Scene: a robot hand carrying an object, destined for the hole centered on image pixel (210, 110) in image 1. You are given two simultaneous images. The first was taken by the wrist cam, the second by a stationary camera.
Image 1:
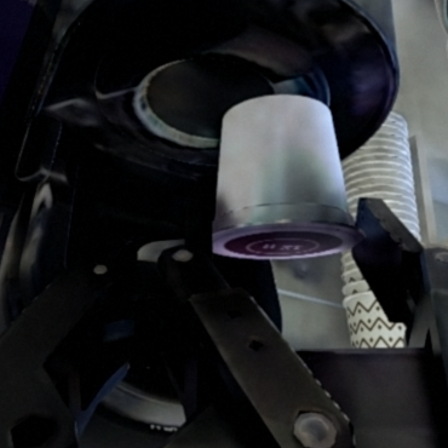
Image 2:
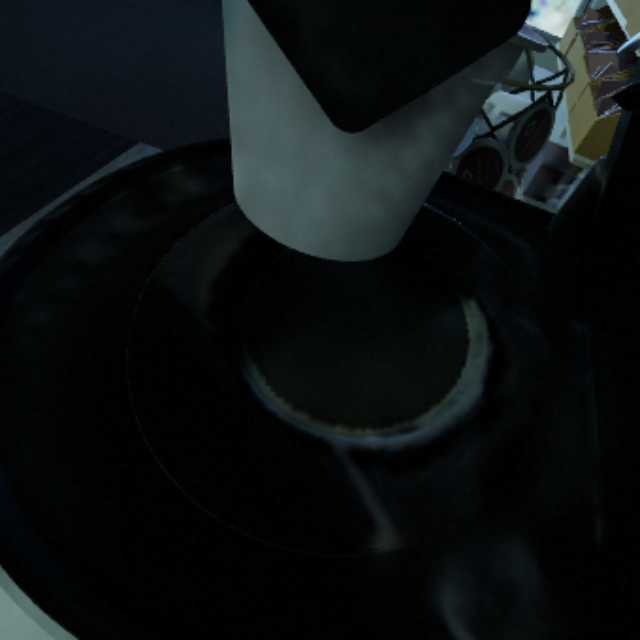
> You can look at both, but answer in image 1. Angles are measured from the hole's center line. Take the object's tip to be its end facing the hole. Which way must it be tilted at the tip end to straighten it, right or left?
right

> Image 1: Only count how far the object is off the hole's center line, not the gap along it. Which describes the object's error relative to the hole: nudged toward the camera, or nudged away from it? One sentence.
It's nudged toward the camera.

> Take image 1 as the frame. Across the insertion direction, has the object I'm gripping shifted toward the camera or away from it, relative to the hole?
It has shifted toward the camera.

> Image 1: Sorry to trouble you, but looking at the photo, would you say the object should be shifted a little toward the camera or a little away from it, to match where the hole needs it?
away

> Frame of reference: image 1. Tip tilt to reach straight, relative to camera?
9° away from the camera.

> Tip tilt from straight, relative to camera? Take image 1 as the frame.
9° toward the camera.

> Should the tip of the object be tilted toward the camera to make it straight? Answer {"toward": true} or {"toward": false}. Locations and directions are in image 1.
{"toward": false}

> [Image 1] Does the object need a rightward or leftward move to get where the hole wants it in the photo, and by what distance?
Leftward, 23.5 mm

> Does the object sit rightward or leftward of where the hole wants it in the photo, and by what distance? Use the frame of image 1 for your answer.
Rightward, 23.5 mm
